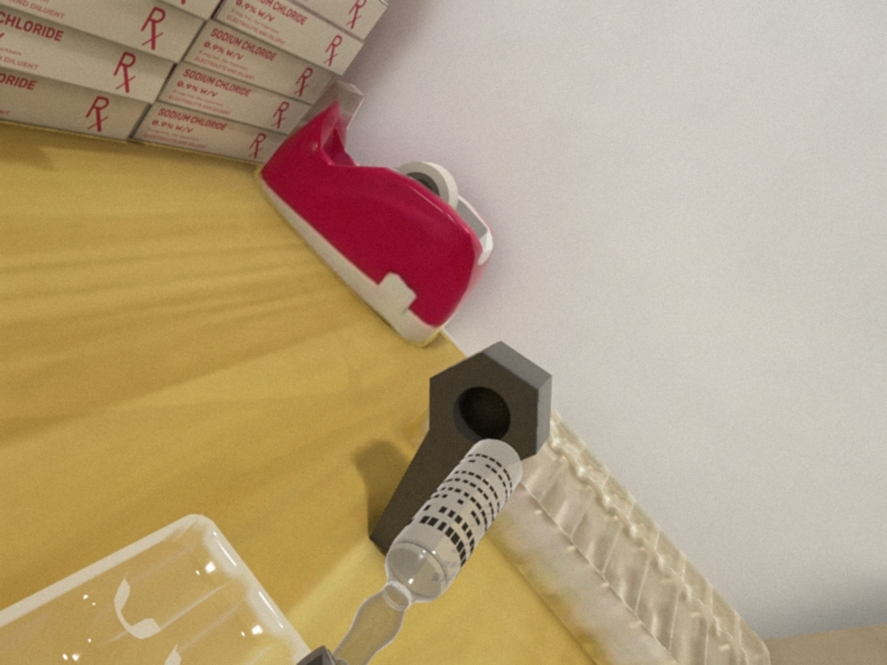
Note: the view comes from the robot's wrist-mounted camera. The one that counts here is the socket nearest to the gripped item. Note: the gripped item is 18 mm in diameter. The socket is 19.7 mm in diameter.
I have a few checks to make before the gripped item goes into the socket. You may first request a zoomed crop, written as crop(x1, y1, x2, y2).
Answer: crop(360, 390, 610, 640)
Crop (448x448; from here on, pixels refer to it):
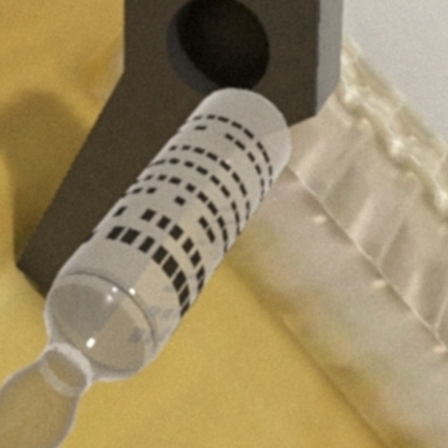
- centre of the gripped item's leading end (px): (246, 129)
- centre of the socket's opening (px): (216, 47)
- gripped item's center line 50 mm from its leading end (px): (107, 314)
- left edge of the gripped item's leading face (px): (200, 119)
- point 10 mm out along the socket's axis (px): (199, 62)
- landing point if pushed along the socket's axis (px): (259, 114)
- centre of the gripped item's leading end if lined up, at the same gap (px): (203, 59)
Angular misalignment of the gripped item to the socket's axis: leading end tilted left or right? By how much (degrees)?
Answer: right, 6.8°
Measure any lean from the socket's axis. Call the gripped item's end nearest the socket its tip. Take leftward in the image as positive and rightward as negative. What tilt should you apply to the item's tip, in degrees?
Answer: 6.8°
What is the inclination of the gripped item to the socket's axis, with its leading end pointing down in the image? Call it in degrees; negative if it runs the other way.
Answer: -12.6
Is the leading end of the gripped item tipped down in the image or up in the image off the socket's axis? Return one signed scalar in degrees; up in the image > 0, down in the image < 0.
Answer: 12.6
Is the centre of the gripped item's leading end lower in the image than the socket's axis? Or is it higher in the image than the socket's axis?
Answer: lower
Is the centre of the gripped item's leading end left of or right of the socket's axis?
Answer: right
